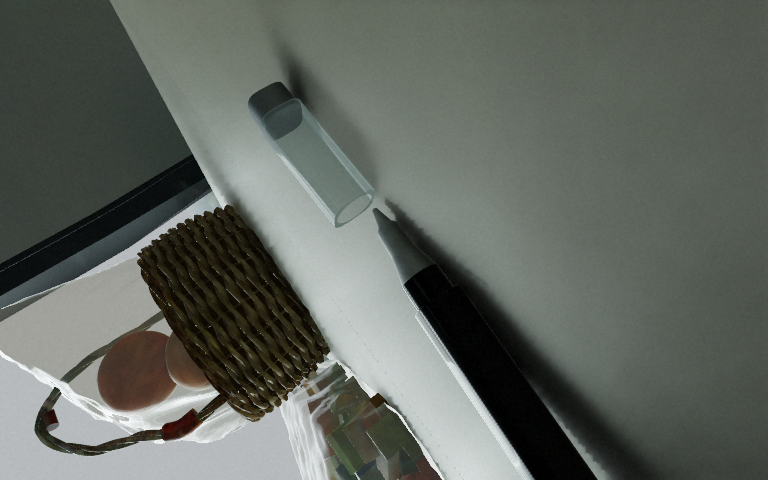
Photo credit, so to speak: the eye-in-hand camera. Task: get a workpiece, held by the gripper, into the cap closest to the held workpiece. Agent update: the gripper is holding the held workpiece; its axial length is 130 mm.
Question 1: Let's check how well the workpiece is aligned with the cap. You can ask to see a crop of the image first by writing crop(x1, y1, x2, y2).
crop(310, 120, 510, 320)
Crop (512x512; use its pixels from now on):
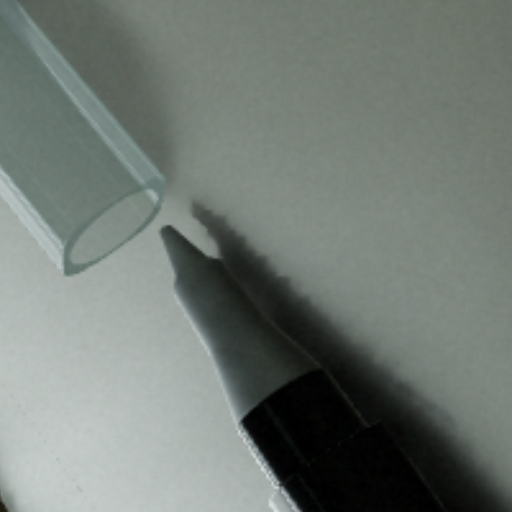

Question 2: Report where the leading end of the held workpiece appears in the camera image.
(162, 225)

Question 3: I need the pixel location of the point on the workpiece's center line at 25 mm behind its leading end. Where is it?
(335, 478)

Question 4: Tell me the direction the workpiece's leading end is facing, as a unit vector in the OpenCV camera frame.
[-0.54, -0.80, 0.27]

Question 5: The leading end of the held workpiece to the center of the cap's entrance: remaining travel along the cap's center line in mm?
1.9 mm

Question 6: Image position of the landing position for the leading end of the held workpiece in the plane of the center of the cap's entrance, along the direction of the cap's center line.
(148, 209)

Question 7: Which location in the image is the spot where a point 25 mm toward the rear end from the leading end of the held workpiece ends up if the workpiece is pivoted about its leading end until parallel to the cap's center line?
(358, 463)

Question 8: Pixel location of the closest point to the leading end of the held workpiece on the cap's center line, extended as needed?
(127, 244)

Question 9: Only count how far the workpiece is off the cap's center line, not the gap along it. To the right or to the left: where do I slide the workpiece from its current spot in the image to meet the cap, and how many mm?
To the left, 3.2 mm

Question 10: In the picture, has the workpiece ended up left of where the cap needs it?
No

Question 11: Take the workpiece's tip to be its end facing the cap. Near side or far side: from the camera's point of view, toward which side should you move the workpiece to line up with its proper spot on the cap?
Near side

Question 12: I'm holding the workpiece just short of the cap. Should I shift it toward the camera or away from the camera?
I should shift it toward the camera.

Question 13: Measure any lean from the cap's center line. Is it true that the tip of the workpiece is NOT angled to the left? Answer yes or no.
yes

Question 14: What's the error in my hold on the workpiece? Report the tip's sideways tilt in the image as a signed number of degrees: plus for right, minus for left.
5°
